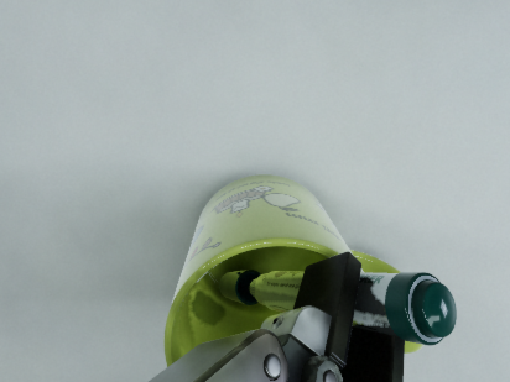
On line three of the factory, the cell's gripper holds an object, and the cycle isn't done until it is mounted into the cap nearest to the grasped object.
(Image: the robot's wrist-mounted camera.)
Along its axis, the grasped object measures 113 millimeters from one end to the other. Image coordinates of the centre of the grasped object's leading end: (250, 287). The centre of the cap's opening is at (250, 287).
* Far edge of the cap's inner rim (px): (263, 288)
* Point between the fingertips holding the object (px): (354, 285)
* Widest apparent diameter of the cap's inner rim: 31 px
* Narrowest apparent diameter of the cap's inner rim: 26 px
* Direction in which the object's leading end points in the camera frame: [-0.50, 0.26, 0.82]
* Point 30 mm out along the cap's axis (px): (277, 289)
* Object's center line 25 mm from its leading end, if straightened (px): (272, 289)
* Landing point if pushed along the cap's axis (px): (246, 286)
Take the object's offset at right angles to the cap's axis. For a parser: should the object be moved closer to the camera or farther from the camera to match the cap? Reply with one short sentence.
It should be moved farther from the camera.
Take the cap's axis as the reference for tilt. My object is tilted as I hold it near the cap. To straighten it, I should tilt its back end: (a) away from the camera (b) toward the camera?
b
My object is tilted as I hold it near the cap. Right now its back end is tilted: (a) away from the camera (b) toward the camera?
a
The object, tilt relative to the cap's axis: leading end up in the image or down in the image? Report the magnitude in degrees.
0°
